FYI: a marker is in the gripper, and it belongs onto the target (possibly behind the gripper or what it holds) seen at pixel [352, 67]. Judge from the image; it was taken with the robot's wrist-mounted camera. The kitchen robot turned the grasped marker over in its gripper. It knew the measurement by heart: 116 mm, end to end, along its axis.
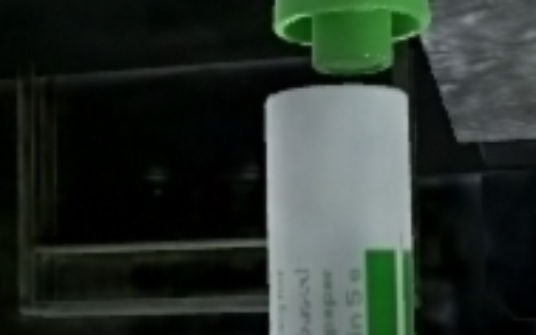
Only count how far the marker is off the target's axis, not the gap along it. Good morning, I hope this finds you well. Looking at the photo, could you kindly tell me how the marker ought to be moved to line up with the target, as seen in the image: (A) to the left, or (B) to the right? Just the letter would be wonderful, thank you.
B
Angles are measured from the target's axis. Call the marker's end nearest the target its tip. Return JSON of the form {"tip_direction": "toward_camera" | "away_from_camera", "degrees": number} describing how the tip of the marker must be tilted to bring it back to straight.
{"tip_direction": "away_from_camera", "degrees": 4}
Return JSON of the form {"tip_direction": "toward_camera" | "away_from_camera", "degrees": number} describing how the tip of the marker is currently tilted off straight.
{"tip_direction": "toward_camera", "degrees": 4}
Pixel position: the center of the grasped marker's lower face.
(335, 94)
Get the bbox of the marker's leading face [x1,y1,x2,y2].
[265, 83, 406, 105]
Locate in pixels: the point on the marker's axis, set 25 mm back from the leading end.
(341, 302)
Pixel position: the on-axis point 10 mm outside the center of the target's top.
(354, 149)
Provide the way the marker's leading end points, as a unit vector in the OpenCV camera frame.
[-0.02, -1.00, 0.03]
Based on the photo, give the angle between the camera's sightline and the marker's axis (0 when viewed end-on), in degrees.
81°
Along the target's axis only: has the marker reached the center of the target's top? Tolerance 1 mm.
No
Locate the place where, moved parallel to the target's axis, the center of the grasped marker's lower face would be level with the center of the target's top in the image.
(335, 67)
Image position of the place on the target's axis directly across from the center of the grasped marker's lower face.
(352, 94)
